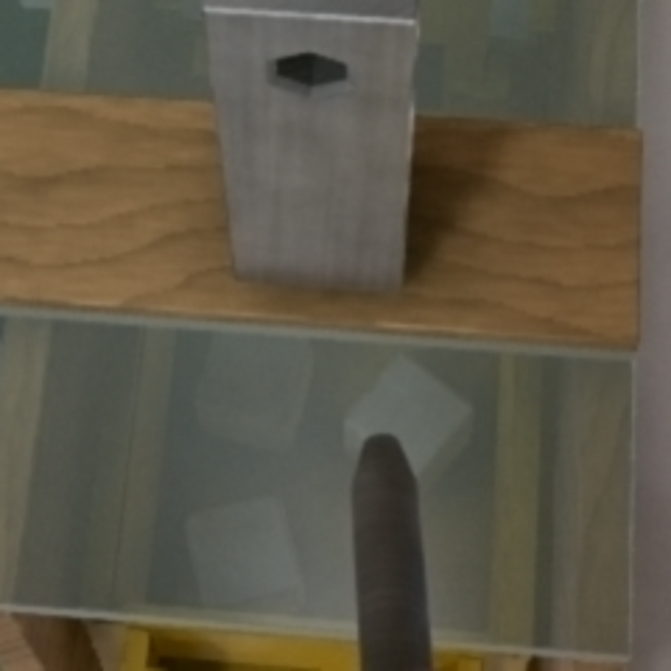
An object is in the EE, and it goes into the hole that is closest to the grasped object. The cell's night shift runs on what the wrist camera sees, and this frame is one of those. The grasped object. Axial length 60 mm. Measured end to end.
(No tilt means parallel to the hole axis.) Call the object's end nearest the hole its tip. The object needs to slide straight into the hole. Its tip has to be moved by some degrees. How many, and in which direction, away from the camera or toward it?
18.3 degrees, toward the camera.
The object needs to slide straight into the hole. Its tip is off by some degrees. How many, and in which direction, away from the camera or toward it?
18.3 degrees, away from the camera.
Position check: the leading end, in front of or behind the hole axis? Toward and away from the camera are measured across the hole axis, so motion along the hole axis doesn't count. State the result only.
in front
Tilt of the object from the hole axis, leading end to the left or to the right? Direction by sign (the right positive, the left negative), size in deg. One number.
-6.0
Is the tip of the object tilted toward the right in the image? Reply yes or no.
no
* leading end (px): (381, 442)
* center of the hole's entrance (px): (310, 74)
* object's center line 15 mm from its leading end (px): (391, 590)
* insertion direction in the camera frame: [0.09, -0.89, 0.45]
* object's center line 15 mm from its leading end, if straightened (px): (369, 611)
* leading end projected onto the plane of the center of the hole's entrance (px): (406, 67)
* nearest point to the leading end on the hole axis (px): (277, 444)
